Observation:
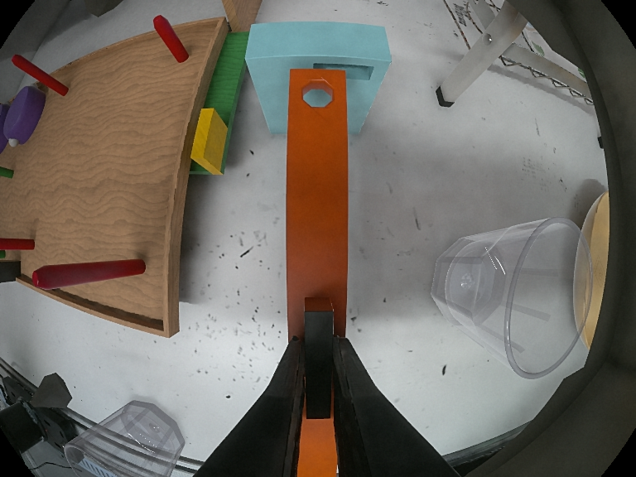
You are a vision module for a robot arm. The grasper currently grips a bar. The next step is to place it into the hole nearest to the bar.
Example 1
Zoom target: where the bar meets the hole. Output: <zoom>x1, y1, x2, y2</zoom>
<zoom>200, 10, 500, 310</zoom>
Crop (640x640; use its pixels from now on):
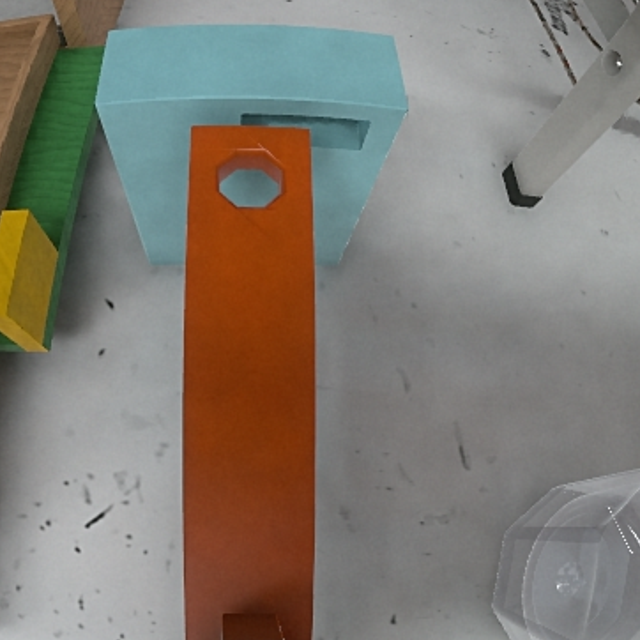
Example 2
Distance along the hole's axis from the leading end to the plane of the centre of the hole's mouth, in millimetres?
3 mm
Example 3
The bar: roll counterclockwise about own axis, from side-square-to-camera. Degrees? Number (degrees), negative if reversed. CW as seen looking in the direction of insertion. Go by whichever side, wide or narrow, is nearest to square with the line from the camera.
-2
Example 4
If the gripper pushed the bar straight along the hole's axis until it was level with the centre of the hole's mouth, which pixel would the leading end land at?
[249, 123]
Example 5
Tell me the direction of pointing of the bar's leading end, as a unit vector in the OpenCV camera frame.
[0.00, -1.00, -0.07]
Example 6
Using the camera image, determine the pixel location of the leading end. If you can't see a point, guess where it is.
[250, 135]
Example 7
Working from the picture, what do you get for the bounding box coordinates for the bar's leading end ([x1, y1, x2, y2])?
[190, 124, 310, 147]
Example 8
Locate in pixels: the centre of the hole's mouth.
[304, 131]
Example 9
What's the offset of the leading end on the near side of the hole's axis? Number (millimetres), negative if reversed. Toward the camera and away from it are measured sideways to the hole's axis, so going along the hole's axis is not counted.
4
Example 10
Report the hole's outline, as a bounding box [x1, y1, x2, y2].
[239, 113, 371, 150]
